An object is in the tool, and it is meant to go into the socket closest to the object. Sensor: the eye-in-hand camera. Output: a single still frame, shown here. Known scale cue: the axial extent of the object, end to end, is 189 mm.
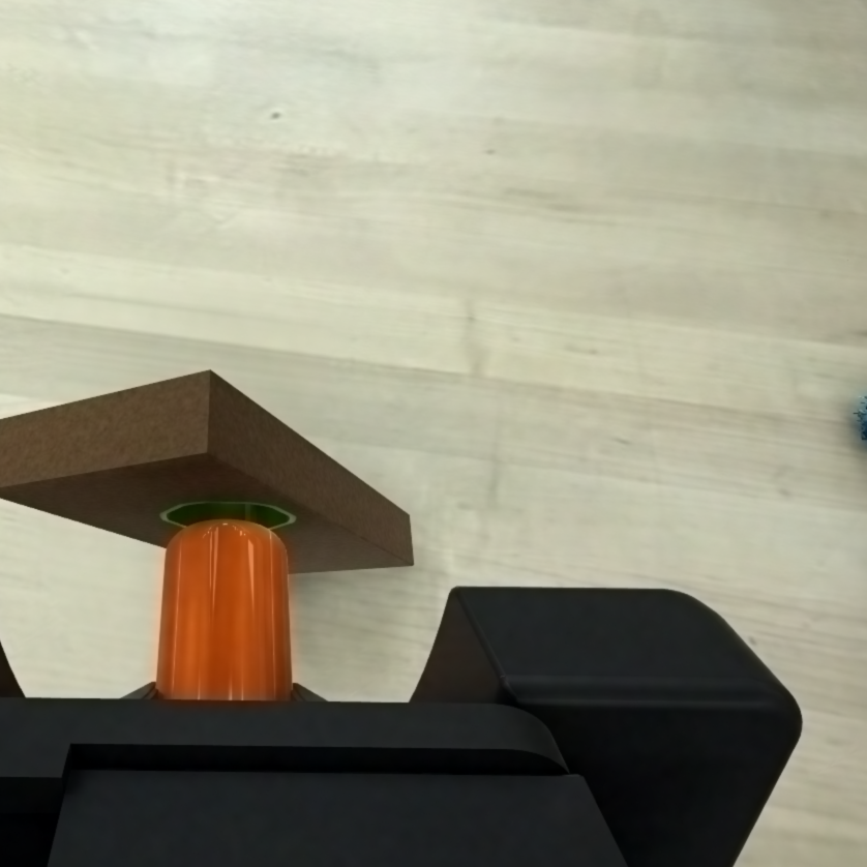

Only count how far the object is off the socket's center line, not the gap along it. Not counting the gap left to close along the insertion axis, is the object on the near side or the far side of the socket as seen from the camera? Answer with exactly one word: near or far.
near
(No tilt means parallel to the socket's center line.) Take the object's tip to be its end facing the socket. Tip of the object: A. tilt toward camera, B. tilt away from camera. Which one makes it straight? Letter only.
A
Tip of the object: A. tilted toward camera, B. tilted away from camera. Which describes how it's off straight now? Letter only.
B
